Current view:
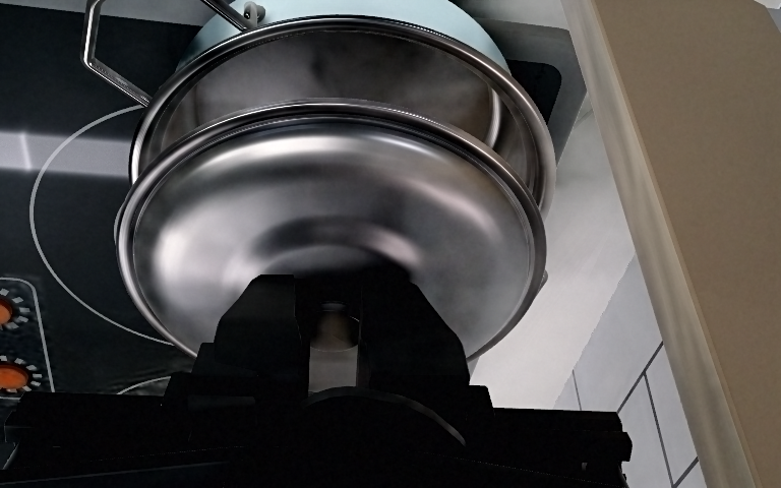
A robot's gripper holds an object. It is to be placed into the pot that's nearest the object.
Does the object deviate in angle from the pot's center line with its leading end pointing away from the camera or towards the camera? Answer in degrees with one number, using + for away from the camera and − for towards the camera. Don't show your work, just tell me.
1.2

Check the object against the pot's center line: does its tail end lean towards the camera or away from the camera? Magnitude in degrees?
1.2° towards

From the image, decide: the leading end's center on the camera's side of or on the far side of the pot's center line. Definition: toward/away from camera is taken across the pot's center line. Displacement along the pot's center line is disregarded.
Camera's side

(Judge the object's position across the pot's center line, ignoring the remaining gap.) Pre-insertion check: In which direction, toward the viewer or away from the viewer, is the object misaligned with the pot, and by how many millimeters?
Toward the viewer, 4.0 mm

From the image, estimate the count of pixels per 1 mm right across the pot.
4.2

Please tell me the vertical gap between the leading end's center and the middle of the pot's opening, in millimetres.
25.1

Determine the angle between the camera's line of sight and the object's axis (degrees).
47.4

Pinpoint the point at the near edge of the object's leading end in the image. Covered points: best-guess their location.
(333, 95)

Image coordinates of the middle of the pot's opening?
(344, 199)

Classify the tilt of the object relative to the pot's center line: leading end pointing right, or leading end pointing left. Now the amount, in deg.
0.8° right

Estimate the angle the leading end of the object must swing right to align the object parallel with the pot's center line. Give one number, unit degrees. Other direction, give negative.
-0.8

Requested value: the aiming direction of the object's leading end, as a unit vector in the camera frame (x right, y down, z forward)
[-0.02, -0.72, 0.70]

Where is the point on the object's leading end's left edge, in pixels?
(119, 263)

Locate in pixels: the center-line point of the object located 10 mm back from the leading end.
(332, 302)

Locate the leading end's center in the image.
(333, 267)

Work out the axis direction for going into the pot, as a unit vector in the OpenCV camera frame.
[-0.03, -0.73, 0.68]

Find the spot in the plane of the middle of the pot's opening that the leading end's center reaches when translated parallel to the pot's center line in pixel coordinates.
(334, 186)

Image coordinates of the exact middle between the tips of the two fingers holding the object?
(332, 325)

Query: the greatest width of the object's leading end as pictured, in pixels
429

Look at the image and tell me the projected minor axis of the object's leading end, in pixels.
293
